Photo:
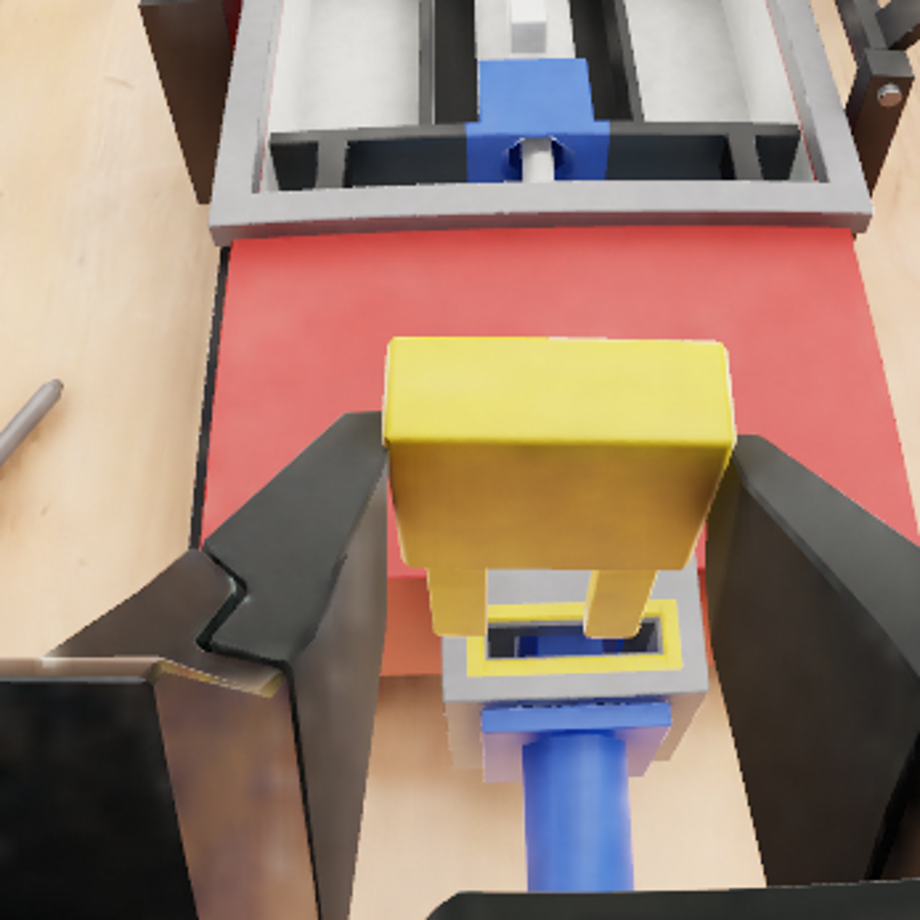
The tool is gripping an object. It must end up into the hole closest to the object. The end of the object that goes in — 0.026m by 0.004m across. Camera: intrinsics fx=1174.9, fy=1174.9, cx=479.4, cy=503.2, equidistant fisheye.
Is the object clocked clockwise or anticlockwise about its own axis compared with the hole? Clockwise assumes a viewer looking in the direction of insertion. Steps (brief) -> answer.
Across its lower end, its midline runs from (441,631) to (627,632)
Matched to the hole, that would run from (441,634) to (626,629)
So it's rolled about 2° clockwise
Answer: clockwise
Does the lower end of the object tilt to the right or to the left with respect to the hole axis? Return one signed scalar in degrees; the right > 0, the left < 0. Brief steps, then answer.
Lower end at (534,632)
50 mm back along its center line: (553,447)
If it were straight, that would be at (549,445)
The difference has a component of 4.6 px to the right
At about 10.74 px/mm, that's 4.6 / 10.74 = 0.4 mm
Its tail end leans asin(0.4 / 50) = 0° that way
Answer: 0
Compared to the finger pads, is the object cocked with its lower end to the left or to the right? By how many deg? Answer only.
right, 1 degree
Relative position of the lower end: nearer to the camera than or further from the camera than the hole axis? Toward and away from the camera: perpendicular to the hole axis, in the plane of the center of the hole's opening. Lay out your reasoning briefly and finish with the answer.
Lower end at (534,632), hole at (573,637)
Gap along the axis ≈ 30.1 mm
Pushed straight in, it lands at (528,698)
Its miss has a component of 66.7 px nearer to the camera
Scale that way ≈ 6.02 px/mm
Offset = 66.7 / 6.02 = 11.1 mm
Answer: nearer
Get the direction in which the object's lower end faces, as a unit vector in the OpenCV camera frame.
[0.01, 0.44, 0.90]
